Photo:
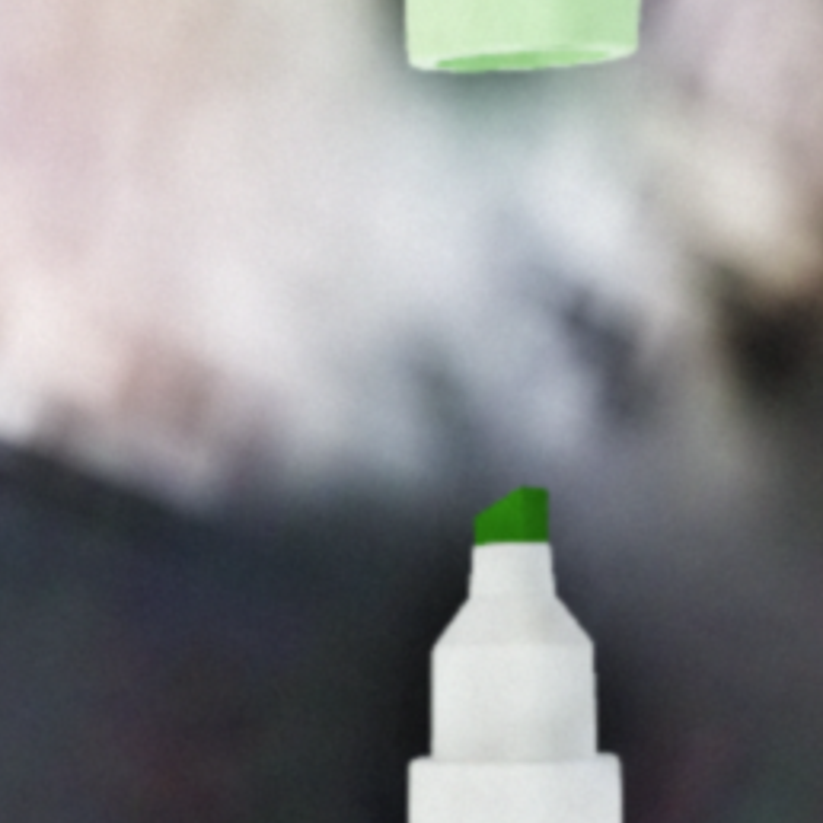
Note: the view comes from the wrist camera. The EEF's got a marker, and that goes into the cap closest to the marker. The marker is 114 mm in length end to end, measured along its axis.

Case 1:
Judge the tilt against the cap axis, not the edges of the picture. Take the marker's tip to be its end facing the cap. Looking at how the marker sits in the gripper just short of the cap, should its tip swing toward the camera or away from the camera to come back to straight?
Its tip should swing 12.5° toward the camera.
